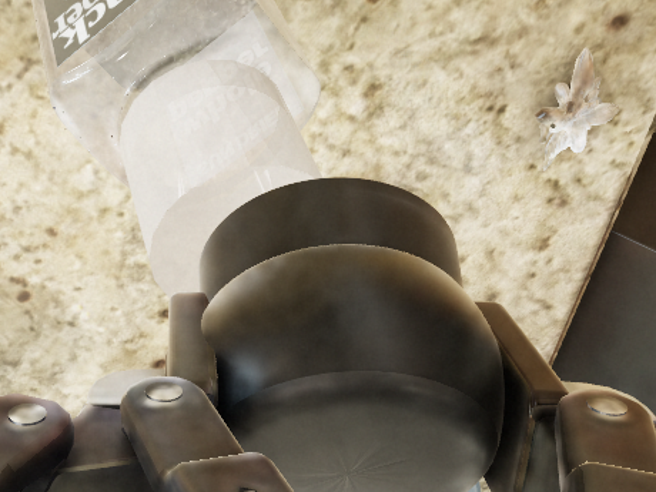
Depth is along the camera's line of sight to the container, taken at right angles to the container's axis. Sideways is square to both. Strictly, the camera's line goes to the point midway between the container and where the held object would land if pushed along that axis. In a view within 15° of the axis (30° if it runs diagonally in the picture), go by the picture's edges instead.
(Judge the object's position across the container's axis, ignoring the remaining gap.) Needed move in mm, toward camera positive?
-9 mm
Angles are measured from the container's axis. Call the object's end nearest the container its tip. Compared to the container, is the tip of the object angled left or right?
Right.
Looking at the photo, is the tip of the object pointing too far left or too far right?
It's pointing too far right.
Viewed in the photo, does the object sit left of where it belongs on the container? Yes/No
No
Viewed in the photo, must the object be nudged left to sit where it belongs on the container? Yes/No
Yes
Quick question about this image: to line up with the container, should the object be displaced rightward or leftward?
It should be displaced leftward.
